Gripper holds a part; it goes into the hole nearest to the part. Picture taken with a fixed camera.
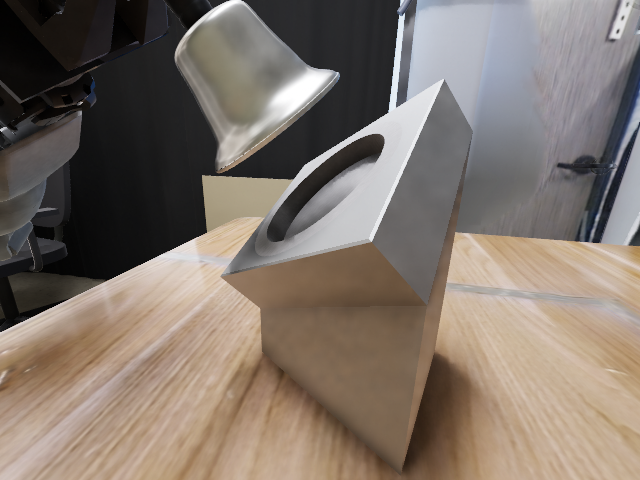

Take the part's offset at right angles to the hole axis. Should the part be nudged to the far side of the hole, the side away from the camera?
No
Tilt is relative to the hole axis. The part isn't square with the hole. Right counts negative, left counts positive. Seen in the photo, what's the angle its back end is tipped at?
-5.1°
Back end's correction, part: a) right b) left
b
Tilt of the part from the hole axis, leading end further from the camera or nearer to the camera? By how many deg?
further, 3.2°
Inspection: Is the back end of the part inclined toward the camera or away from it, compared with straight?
The back end is inclined 3.2° toward the camera.
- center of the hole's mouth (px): (320, 185)
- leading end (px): (276, 125)
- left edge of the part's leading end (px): (218, 171)
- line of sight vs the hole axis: 74.7°
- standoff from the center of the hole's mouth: 36.4 mm
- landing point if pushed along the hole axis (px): (321, 177)
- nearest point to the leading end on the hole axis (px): (272, 130)
